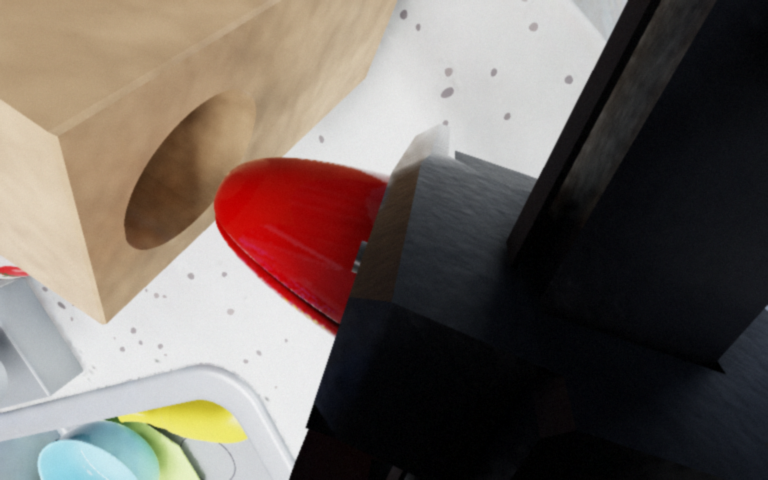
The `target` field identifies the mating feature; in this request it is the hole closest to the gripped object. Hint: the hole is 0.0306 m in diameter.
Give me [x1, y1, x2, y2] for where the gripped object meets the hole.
[50, 0, 370, 320]
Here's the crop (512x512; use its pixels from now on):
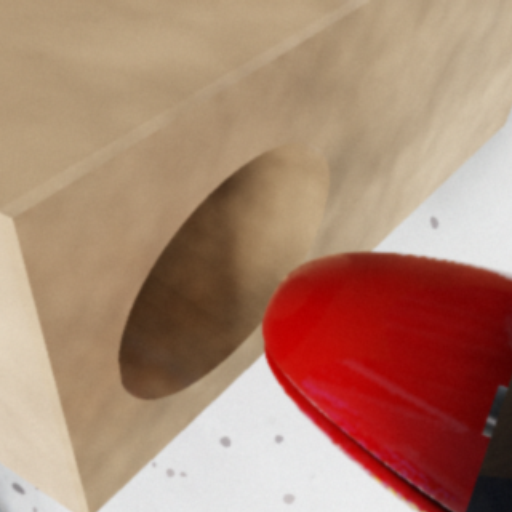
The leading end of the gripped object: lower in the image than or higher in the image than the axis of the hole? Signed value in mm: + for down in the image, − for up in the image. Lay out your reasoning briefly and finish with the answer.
Leading end at [280, 303], hole at [235, 275]
Gap along the axis ≈ 5.5 mm
Pushed straight in, it lands at [235, 273]
Its miss has a component of 1.8 px up in the image
Scale that way ≈ 9.95 px/mm
Offset = 1.8 / 9.95 = 0.2 mm
Final answer: -0.2
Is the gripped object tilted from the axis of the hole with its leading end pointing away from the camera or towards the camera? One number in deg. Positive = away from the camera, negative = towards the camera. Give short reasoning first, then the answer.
If it were straight, the gripped object would be seen about 72° from end-on
It's seen about 66° from end-on
Its tail end leans 72 - 66 = 6° towards the camera, so its leading end points away from the camera
Final answer: 6
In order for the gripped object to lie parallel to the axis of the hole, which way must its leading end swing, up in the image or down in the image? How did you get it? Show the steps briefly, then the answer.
Leading end at [280, 303]
20 mm back along its center line: [457, 387]
If it were straight, that would be at [443, 416]
The difference has a component of 31.4 px up in the image
At about 10.08 px/mm, that's 31.4 / 10.08 = 3.1 mm
Its tail end leans asin(3.1 / 20) = 9° that way, so its leading end points down in the image
Final answer: Up
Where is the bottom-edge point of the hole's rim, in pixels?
[142, 399]
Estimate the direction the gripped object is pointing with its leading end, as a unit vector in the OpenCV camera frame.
[-0.90, -0.42, 0.10]
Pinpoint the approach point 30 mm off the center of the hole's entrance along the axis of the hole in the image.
[479, 442]
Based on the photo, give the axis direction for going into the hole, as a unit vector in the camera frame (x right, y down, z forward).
[-0.82, -0.57, 0.00]
